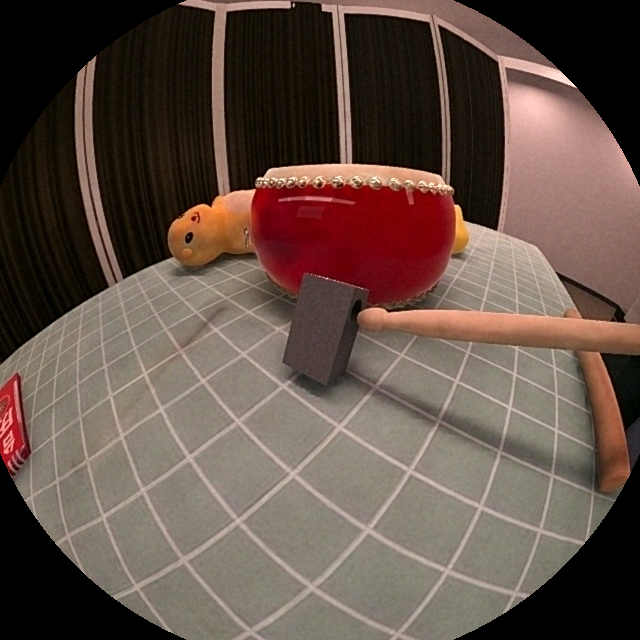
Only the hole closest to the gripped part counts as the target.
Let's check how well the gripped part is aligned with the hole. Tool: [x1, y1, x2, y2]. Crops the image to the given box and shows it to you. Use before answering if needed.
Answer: [330, 270, 450, 390]
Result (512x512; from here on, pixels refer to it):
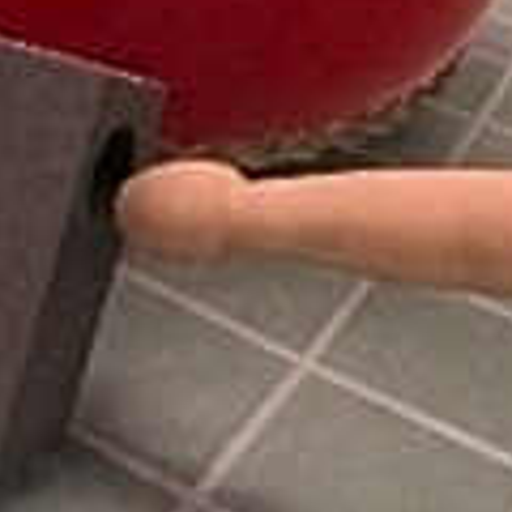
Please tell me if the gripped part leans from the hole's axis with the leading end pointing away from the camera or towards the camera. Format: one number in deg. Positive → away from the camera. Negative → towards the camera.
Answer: 9
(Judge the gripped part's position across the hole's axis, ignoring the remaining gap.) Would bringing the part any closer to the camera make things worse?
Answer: No
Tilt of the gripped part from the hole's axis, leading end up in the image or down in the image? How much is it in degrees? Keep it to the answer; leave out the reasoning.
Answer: Down, 14°
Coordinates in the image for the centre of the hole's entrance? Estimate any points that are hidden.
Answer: (112, 173)
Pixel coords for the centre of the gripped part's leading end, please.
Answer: (123, 207)
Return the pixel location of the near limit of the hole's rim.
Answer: (94, 166)
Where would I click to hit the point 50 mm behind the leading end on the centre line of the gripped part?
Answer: (471, 233)
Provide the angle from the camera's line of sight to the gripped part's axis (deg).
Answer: 62°
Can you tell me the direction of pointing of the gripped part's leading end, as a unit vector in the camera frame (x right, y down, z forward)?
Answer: [-0.80, -0.06, 0.60]
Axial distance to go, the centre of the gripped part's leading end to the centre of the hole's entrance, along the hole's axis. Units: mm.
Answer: 2.2 mm
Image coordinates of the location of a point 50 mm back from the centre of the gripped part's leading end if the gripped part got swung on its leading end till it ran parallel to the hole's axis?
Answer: (455, 326)
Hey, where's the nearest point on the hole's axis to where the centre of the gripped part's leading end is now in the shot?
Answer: (126, 178)
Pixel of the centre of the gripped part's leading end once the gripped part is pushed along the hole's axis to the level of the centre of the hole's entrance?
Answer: (109, 203)
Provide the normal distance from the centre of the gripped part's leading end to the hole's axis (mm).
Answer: 4.9 mm
